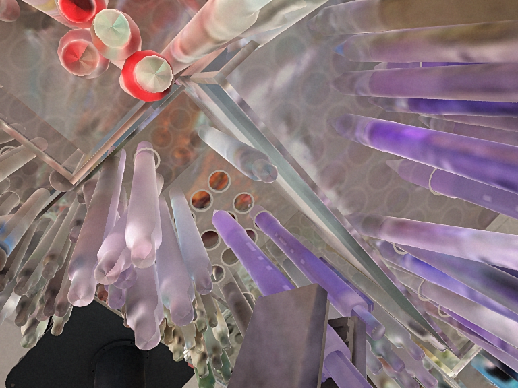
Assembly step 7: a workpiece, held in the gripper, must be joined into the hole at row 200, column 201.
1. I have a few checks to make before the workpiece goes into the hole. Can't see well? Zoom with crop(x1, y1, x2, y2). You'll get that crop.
crop(170, 160, 270, 260)
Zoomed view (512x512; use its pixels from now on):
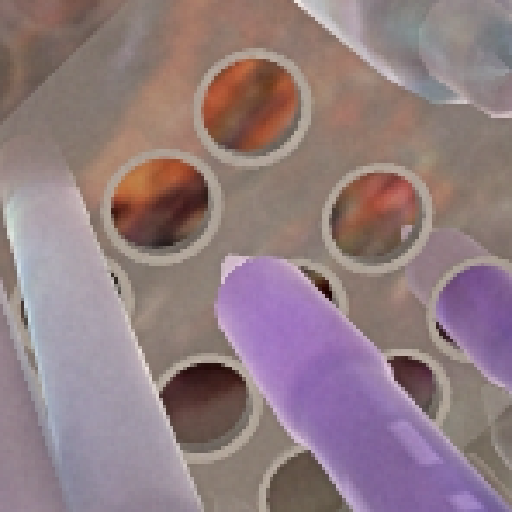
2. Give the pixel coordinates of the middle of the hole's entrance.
(162, 207)
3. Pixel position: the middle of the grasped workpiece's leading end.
(229, 260)
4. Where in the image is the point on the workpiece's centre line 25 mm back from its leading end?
(285, 330)
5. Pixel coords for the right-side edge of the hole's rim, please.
(213, 202)
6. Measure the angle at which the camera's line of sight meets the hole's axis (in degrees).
20
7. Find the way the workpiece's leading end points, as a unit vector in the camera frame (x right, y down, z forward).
[-0.34, -0.24, 0.91]
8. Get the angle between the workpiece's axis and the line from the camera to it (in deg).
21
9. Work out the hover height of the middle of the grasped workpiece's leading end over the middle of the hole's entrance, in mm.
1
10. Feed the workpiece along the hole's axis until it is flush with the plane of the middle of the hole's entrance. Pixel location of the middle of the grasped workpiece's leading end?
(226, 256)
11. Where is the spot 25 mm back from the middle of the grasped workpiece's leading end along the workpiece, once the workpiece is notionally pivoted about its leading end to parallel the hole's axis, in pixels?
(281, 340)
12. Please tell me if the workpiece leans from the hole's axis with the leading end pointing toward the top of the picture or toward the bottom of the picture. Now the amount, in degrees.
2° down
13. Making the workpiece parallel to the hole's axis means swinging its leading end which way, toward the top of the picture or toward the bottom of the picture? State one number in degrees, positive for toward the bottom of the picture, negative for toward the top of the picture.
-2
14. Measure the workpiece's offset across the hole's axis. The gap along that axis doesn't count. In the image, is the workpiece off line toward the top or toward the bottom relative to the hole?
Toward the bottom
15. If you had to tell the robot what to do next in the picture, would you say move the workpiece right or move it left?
I'd say move it left.
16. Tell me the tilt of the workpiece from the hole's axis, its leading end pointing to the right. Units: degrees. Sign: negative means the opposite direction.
-1
